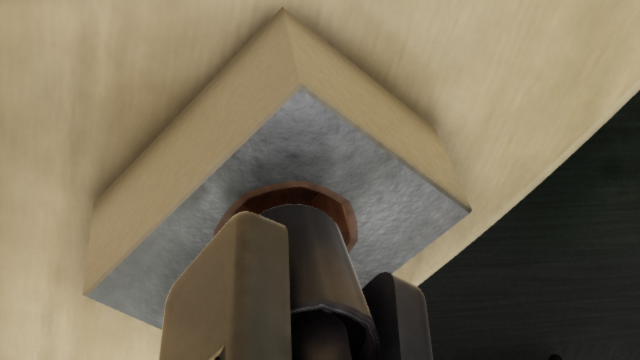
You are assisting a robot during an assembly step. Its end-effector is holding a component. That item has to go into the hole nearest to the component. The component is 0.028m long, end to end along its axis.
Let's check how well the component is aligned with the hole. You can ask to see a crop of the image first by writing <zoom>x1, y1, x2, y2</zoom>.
<zoom>90, 0, 450, 360</zoom>
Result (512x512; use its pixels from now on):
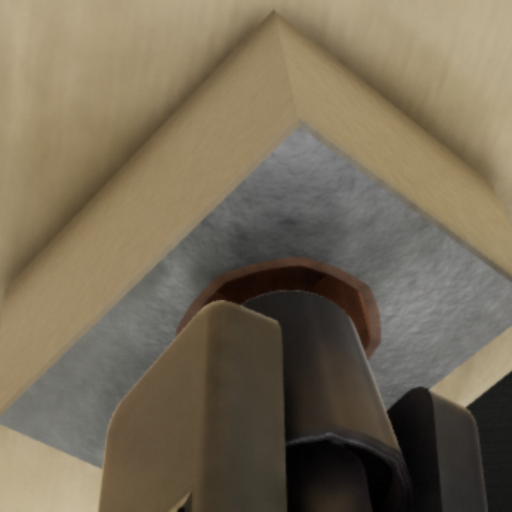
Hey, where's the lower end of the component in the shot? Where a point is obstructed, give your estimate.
(284, 349)
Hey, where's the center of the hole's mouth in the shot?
(280, 336)
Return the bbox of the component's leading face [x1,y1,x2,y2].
[209, 288, 358, 407]
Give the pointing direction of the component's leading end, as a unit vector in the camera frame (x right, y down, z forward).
[-0.14, -0.55, 0.83]
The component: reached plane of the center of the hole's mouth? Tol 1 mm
no
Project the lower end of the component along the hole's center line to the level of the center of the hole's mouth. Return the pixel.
(278, 316)
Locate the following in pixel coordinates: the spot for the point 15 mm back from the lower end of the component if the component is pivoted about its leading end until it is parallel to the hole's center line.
(302, 461)
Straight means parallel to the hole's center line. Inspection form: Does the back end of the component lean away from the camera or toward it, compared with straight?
The back end leans 7° toward the camera.
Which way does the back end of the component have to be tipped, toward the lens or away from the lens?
Away from the lens
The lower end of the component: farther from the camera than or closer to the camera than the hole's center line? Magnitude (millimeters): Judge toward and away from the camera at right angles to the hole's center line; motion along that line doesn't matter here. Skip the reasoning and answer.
3 mm closer
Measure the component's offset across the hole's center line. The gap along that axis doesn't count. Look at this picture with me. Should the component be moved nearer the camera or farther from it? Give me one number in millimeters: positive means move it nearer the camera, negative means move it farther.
-3 mm
